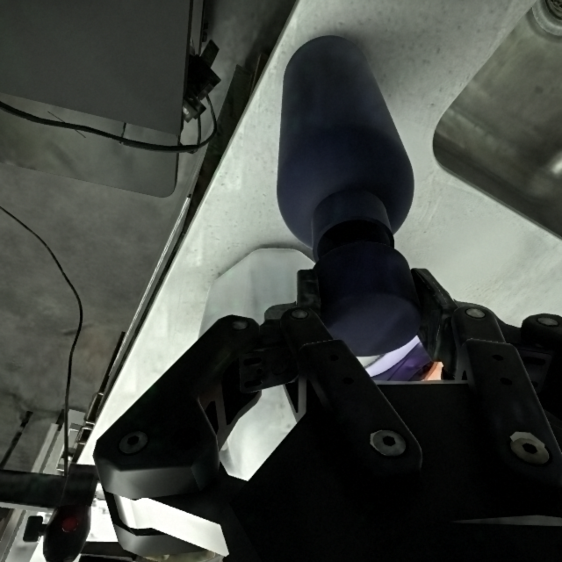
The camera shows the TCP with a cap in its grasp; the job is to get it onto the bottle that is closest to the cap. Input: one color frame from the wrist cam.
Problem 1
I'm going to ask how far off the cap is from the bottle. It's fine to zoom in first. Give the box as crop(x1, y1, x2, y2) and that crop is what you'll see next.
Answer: crop(300, 180, 470, 350)
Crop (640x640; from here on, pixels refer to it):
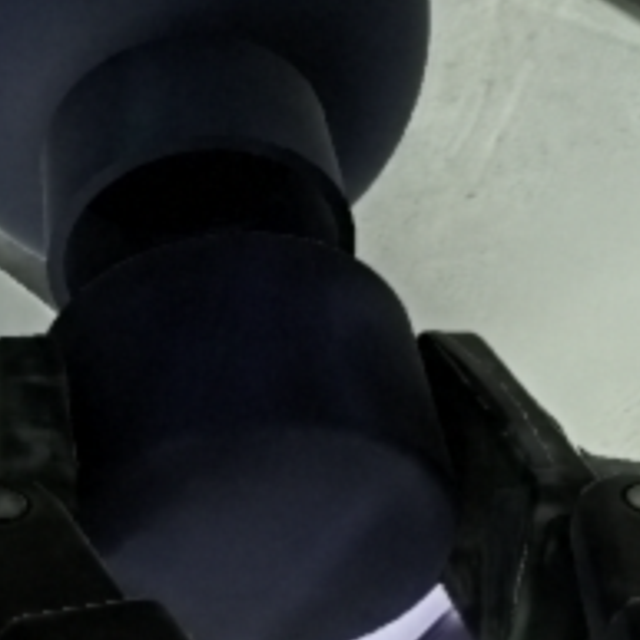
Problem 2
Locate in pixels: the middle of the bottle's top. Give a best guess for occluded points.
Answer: [199, 260]
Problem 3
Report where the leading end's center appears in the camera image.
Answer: [220, 365]
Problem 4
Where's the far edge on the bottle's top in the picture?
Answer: [217, 368]
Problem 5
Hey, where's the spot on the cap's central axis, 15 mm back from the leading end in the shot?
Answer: [237, 466]
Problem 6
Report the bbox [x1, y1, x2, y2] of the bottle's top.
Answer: [47, 135, 354, 369]
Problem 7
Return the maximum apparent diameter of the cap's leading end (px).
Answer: 379
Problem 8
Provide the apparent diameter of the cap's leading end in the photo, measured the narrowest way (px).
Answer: 250
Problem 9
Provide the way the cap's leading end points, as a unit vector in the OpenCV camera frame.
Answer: [0.01, -0.74, 0.68]
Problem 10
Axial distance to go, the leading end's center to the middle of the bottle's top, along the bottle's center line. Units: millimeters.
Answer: 14.2 mm
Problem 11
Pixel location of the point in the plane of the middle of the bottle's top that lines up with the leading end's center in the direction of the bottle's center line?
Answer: [207, 284]
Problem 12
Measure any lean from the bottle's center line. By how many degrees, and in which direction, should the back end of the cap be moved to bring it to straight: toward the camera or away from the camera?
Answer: 3°, toward the camera
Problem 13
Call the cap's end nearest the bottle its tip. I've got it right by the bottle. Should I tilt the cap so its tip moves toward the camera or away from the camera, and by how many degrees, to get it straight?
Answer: Tip away from the camera, 3°
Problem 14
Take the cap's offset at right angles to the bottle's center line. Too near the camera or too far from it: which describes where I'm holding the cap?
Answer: Too far from it.
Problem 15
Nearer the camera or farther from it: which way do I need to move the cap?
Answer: Nearer the camera.
